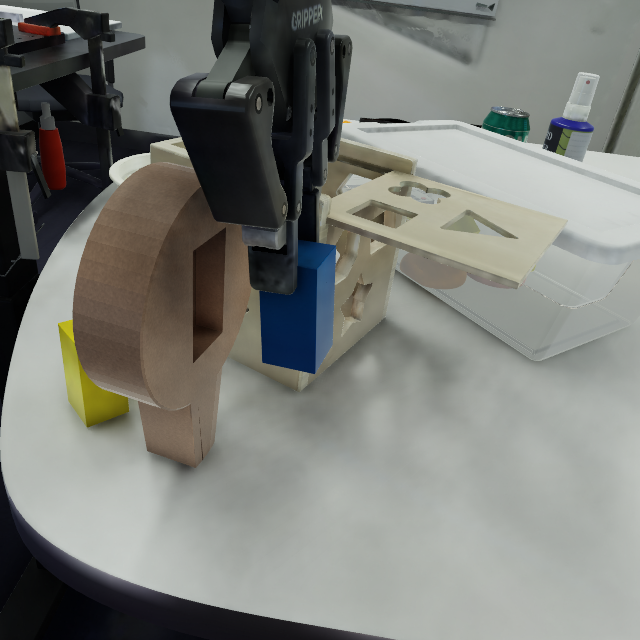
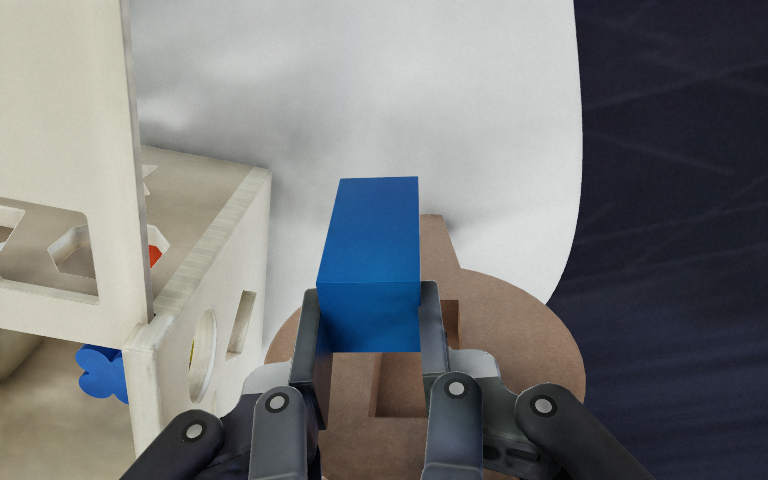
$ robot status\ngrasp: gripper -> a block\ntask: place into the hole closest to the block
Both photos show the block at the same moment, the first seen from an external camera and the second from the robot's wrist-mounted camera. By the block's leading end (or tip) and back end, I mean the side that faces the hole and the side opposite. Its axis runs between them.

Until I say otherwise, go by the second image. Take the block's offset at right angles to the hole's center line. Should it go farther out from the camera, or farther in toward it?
Farther in toward the camera, 2.2 mm.
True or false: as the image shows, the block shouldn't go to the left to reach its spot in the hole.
True
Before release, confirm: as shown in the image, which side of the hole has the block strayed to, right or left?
Left
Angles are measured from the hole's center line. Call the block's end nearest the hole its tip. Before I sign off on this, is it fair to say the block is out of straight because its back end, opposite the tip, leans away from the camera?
No
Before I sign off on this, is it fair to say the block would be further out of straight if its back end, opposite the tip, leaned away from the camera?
No
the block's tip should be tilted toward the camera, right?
yes
